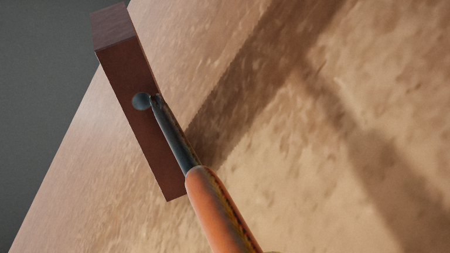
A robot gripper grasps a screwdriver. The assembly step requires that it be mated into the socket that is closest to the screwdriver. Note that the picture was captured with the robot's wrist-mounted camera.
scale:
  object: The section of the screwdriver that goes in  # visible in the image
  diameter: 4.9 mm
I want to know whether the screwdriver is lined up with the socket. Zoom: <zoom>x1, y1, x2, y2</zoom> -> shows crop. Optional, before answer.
<zoom>110, 40, 220, 150</zoom>
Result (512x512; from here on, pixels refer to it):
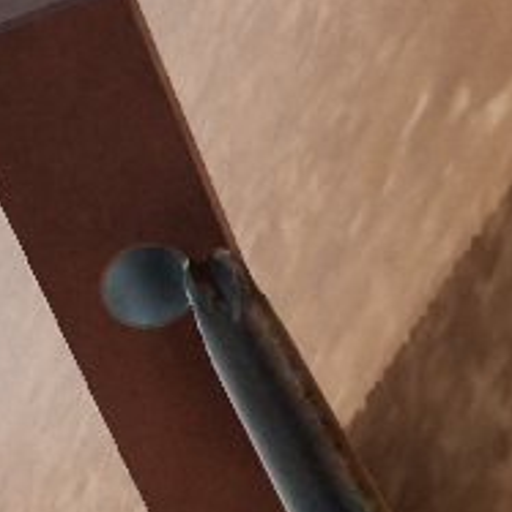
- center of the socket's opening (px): (148, 285)
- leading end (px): (207, 267)
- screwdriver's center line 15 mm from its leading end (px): (276, 396)
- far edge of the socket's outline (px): (160, 321)
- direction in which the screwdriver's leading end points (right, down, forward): [-0.38, -0.54, 0.75]
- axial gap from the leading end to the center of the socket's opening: 2.1 mm
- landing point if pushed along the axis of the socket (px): (202, 253)
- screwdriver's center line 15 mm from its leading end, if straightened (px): (248, 387)
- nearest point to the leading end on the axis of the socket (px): (153, 300)

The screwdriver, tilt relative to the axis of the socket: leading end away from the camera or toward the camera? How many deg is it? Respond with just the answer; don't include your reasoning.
5° toward

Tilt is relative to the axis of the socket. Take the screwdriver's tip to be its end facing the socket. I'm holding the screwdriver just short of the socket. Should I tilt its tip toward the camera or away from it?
Away from the camera.

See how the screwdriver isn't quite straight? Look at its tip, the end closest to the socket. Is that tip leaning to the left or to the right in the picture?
Left

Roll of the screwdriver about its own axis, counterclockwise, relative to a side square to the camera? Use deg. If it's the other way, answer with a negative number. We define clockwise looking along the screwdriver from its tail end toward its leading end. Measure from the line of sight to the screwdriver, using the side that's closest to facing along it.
-4

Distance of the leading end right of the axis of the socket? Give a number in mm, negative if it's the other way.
3.8

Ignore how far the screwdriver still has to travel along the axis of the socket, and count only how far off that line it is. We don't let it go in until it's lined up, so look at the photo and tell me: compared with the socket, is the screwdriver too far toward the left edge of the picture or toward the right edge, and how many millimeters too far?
Toward the right edge, 3.8 mm

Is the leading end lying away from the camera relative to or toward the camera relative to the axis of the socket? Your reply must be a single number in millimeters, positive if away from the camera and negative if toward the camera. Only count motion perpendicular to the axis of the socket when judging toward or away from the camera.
-1.2

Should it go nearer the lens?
No
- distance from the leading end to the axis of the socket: 4.0 mm
